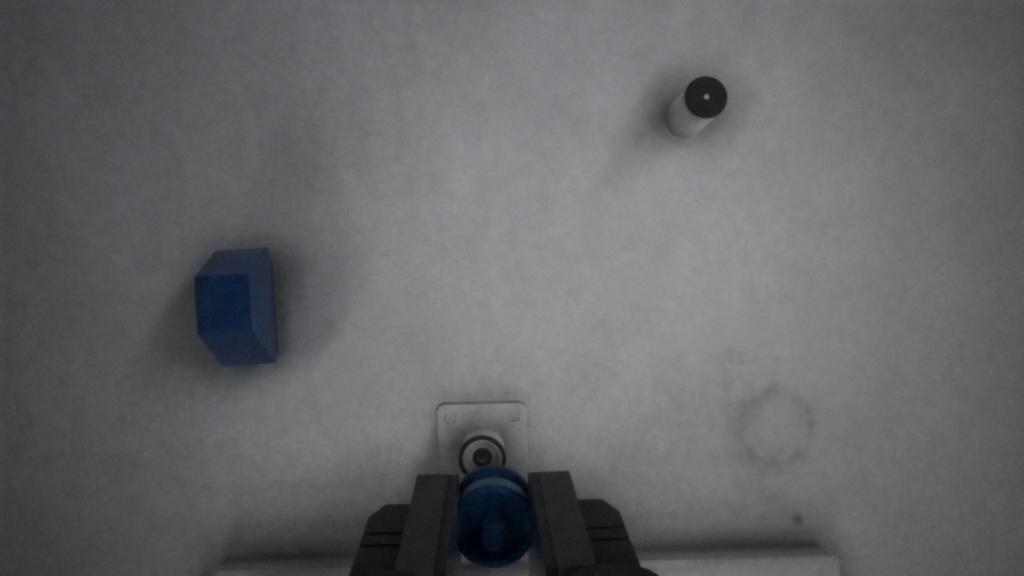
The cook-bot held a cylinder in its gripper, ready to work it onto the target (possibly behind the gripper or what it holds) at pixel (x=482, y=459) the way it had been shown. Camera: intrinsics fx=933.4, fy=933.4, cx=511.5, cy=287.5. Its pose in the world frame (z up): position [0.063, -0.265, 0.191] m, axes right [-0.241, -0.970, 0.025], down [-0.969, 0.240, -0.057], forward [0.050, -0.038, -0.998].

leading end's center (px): (492, 504)
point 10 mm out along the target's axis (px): (481, 467)
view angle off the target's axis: 7.1°
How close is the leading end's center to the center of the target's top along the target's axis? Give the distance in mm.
Unclear when looking along the axis: probably 0 to 7 mm. A look from the side would settle it.
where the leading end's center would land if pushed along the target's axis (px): (492, 503)
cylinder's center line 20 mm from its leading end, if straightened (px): (493, 526)
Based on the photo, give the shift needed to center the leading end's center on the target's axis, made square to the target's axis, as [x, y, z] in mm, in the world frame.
[7.8, -0.1, 0.0]
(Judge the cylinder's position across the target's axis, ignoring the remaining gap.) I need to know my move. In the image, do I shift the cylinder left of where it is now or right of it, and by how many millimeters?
Left of it, 2 mm
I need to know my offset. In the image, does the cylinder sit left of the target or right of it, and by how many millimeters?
Right of it, 2 mm
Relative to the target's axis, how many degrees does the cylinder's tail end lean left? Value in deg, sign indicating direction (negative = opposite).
-0.1
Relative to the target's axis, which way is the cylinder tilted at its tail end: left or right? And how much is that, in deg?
right, 0.1°
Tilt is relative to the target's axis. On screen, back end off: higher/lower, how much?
Lower, 3.9°
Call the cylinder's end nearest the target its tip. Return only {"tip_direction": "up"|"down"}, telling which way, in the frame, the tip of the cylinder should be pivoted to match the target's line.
{"tip_direction": "down"}
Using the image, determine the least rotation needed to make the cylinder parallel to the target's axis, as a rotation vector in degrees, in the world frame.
[1, 4, 0]
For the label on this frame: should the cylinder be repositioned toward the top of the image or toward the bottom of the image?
Top
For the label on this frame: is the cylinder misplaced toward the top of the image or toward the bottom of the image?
Bottom
